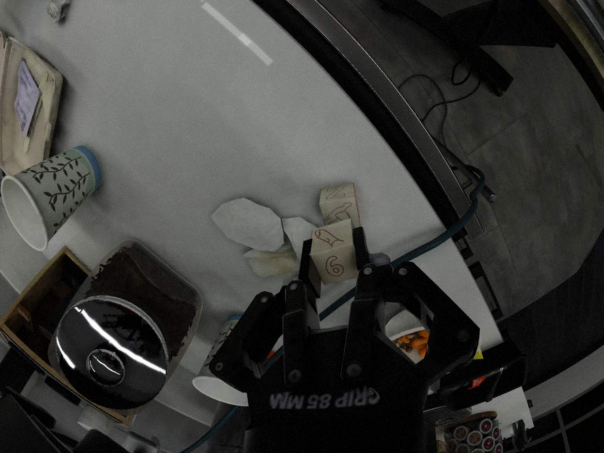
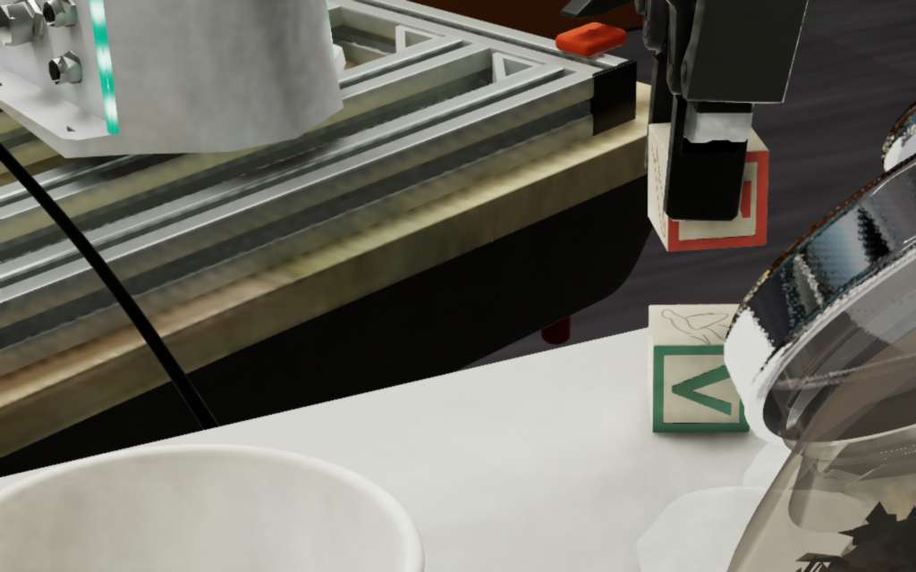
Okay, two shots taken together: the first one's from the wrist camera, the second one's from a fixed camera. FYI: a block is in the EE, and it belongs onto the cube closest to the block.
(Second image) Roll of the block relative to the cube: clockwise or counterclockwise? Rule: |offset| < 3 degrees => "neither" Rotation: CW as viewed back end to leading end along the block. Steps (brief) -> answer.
Across its leading end, its midline runs from (657,233) to (754,227)
Matched to the cube, that would run from (656,231) to (755,230)
So it's rolled about 9° counterclockwise
So: counterclockwise

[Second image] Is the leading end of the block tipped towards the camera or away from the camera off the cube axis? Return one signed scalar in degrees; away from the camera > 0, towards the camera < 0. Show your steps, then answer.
If it were straight, the block would be seen about 68° from end-on
It's seen about 69° from end-on
Its back end leans 69 - 68 = 1° away from the camera, so its leading end points towards the camera
So: -1

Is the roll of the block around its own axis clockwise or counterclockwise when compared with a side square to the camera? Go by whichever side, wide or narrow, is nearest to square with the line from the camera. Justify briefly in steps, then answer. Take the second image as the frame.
Across its leading end, its midline runs from (657,233) to (754,227)
Square to the camera, that would run from (656,229) to (755,231)
So it's rolled about 13° counterclockwise
So: counterclockwise
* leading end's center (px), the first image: (338,239)
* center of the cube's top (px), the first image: (340,215)
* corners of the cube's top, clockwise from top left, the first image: (318,203), (355,197), (361,227), (326,232)
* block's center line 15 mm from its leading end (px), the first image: (338,252)
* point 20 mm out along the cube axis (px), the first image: (340,229)
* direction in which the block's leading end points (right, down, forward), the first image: [0.11, -0.55, 0.83]
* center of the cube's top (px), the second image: (699,323)
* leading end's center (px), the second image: (705,230)
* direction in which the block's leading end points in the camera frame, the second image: [0.02, 0.92, 0.38]
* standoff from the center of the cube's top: 31.4 mm
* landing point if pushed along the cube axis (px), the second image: (703,326)
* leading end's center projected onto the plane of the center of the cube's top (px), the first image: (338,217)

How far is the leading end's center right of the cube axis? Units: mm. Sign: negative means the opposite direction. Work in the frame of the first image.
-1.6

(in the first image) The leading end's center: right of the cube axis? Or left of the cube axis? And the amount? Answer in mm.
1.6 mm left
